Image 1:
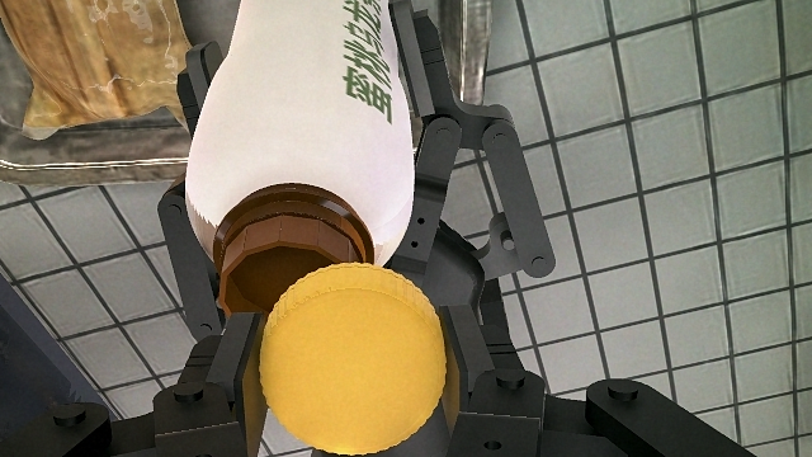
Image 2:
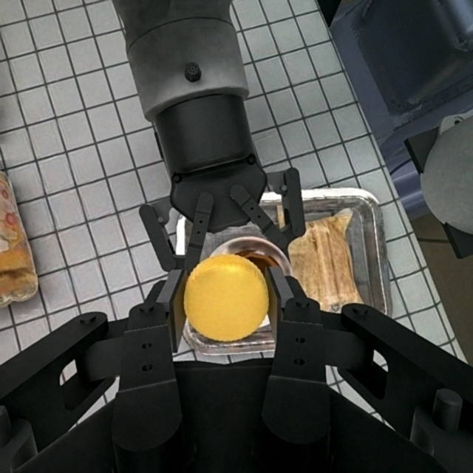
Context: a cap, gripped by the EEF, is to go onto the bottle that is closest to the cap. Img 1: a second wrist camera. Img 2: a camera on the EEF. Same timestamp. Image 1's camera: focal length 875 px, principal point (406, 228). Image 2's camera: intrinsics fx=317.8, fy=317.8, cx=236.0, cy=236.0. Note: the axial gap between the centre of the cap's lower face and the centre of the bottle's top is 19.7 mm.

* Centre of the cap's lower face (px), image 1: (353, 347)
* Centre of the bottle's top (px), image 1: (289, 297)
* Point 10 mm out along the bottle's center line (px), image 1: (286, 326)
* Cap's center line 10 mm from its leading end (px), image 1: (353, 366)
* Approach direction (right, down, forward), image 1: [-0.03, -0.61, 0.79]
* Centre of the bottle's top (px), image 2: (254, 284)
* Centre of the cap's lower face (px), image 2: (226, 292)
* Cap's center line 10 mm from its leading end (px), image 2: (226, 301)
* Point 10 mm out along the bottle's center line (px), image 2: (255, 285)
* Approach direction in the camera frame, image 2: [-0.04, 0.11, 0.99]
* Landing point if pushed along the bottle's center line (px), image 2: (226, 289)
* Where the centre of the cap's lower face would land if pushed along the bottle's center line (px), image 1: (354, 288)
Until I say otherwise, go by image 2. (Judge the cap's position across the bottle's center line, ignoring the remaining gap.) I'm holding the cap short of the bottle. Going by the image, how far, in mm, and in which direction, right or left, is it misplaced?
15.5 mm, left
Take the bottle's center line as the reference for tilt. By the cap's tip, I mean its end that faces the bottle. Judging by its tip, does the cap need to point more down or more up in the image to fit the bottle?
down
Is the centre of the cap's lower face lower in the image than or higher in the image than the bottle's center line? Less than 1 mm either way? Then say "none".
Lower
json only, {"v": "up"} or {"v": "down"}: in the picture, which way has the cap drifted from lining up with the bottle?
{"v": "down"}
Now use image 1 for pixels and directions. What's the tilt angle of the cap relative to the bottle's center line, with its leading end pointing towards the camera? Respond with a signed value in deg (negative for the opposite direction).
-22.1
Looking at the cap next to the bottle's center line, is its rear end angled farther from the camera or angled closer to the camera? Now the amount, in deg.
22.1° closer
